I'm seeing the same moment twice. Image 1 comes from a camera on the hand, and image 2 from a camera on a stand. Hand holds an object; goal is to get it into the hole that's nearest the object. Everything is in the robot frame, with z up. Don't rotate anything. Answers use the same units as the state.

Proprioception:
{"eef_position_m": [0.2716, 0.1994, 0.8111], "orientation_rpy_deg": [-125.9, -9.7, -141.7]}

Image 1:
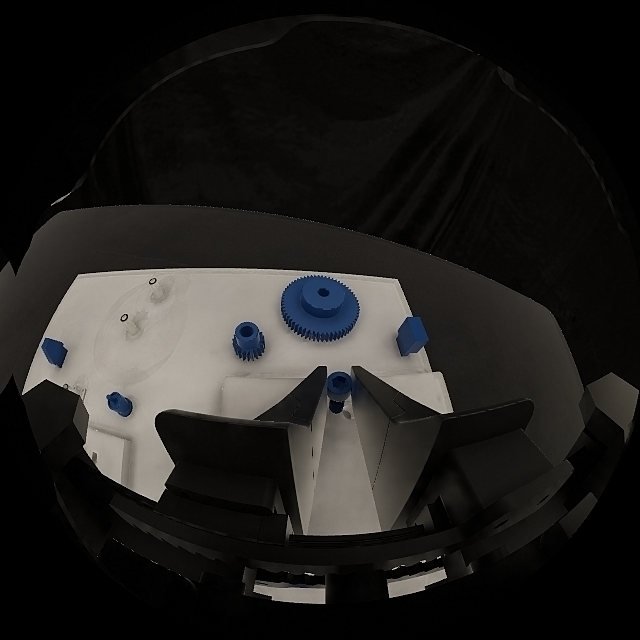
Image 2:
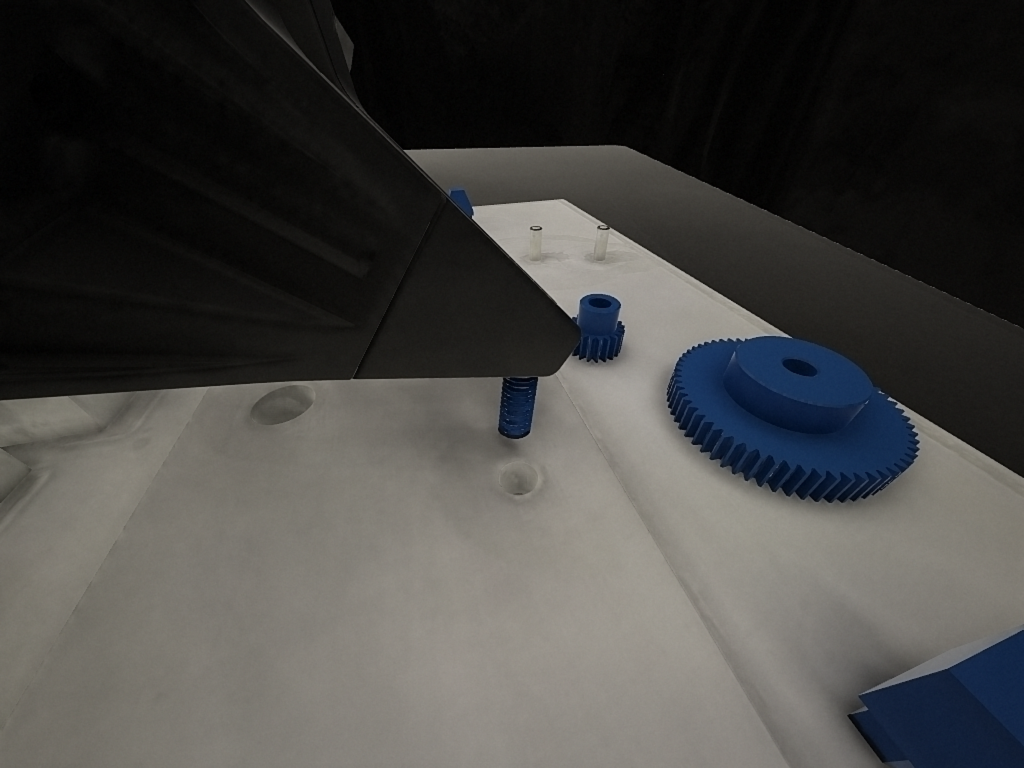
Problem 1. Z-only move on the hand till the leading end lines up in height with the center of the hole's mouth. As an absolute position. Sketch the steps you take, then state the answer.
Now at [0.2716, 0.1994, 0.8111]
Move by [0.0000, 0.0000, -0.0058]
x: 0.2716 + 0.0000 = 0.2716
y: 0.1994 + 0.0000 = 0.1994
z: 0.8111 - 0.0058 = 0.8053
Final answer: [0.2716, 0.1994, 0.8053]

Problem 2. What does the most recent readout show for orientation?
[-125.9, -9.7, -141.7]
